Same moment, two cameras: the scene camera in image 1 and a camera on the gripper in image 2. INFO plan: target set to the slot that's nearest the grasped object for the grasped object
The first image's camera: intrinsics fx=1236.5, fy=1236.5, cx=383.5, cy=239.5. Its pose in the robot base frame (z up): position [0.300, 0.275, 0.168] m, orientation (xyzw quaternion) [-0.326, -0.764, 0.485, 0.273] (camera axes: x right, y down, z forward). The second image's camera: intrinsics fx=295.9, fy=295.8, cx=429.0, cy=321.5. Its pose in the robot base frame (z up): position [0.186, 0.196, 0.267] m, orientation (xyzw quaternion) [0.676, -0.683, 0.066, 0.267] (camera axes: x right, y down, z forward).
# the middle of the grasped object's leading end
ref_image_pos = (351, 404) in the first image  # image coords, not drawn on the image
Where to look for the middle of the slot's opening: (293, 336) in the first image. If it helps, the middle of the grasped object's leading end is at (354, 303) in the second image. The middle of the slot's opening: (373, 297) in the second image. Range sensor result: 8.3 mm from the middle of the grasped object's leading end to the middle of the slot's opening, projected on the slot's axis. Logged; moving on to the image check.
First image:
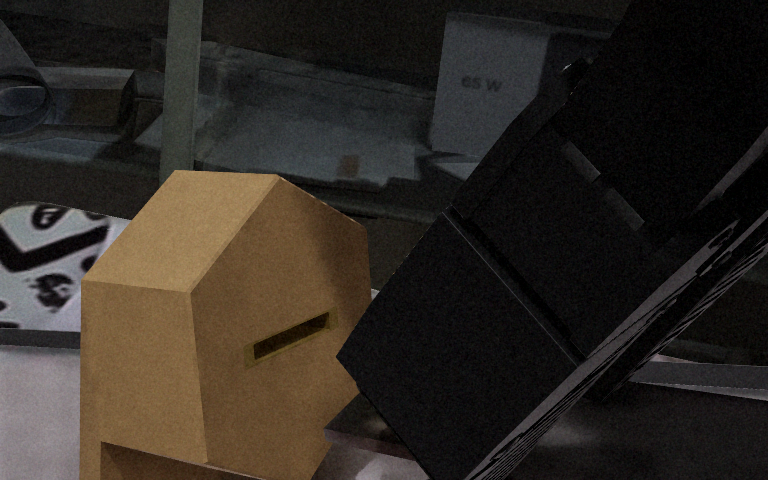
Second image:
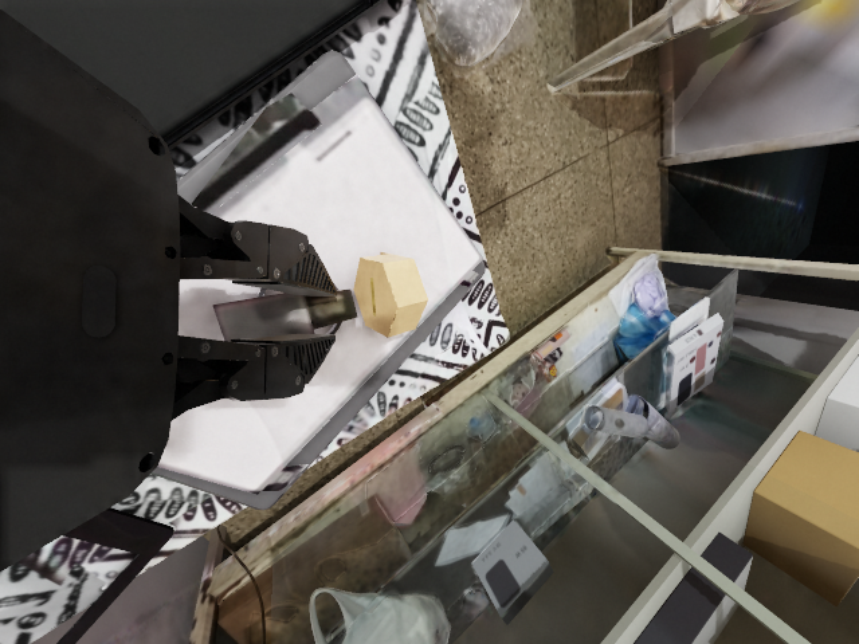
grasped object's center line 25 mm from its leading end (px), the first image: (461, 422)
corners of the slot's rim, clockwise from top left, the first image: (253, 344), (328, 311), (330, 329), (255, 363)
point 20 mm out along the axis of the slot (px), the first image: (378, 348)
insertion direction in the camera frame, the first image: [-0.83, -0.06, 0.56]
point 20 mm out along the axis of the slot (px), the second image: (348, 303)
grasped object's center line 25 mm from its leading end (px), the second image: (322, 310)
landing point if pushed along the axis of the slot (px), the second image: (364, 300)
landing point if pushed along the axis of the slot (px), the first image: (317, 399)

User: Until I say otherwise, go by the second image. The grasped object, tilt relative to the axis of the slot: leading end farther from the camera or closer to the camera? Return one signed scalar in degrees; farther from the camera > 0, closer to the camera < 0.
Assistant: 0.5

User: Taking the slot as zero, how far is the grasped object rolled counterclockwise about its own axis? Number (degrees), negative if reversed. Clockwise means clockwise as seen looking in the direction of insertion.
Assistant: 10.9

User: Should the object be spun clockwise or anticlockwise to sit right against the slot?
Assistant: clockwise

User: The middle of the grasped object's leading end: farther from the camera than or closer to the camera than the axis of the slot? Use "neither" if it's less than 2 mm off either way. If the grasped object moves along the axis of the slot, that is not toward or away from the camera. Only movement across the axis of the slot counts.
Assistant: farther

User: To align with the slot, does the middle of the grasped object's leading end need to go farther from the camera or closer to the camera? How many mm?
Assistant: 16 mm closer

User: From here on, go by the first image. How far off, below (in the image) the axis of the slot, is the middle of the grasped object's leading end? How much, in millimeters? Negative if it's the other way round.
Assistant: 11

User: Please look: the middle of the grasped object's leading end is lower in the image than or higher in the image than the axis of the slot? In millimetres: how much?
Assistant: 11 mm lower

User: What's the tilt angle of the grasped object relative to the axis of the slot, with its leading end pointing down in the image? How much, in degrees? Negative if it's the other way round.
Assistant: 0.6
